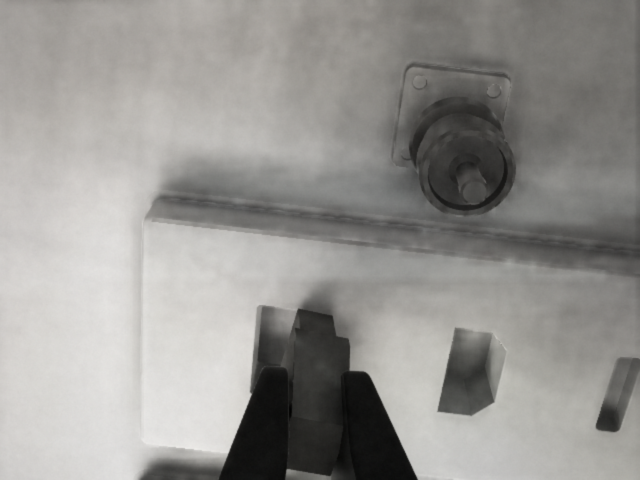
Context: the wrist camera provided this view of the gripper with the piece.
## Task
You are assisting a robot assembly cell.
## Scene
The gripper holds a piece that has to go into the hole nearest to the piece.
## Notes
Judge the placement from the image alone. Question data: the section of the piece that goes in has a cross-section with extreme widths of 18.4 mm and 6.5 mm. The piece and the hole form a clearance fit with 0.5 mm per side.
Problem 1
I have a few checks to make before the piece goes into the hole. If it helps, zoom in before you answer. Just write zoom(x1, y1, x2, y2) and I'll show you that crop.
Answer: zoom(210, 270, 420, 480)
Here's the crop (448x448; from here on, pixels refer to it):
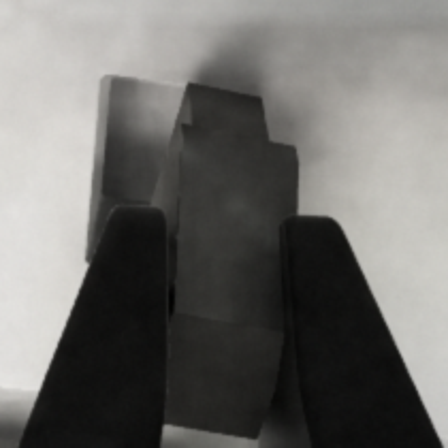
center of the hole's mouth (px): [136, 177]
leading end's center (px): [196, 181]
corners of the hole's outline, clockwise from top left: [101, 74], [190, 85], [169, 274], [84, 264]
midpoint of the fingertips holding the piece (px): [202, 240]
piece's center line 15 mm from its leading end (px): [206, 286]
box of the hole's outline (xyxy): [84, 74, 190, 274]
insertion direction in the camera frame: [0.05, -0.42, 0.91]
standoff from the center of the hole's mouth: 1.1 mm
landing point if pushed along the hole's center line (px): [197, 174]
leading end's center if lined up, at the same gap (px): [135, 184]
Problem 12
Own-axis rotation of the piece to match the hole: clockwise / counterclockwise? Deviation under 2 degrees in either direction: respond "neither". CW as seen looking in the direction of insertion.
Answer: counterclockwise
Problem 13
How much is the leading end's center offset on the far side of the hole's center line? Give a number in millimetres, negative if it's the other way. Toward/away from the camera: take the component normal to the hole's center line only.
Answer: -1.2
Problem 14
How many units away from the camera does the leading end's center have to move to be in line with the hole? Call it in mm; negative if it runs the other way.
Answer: 1.2
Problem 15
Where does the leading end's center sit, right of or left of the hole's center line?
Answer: right
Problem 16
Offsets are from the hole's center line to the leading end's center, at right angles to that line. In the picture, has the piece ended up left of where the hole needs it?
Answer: No
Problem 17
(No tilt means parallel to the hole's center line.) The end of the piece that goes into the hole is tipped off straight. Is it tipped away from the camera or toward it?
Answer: away
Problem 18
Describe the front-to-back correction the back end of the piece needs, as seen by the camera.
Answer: Leaning away from the camera
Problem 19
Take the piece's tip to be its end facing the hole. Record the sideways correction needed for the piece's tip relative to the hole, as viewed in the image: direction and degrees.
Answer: Right, 7°
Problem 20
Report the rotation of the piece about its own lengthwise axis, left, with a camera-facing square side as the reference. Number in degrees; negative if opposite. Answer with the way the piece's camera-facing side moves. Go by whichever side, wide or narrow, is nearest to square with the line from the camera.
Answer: -20
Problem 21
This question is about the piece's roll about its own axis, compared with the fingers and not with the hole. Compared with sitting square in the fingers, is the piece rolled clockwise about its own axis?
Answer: yes
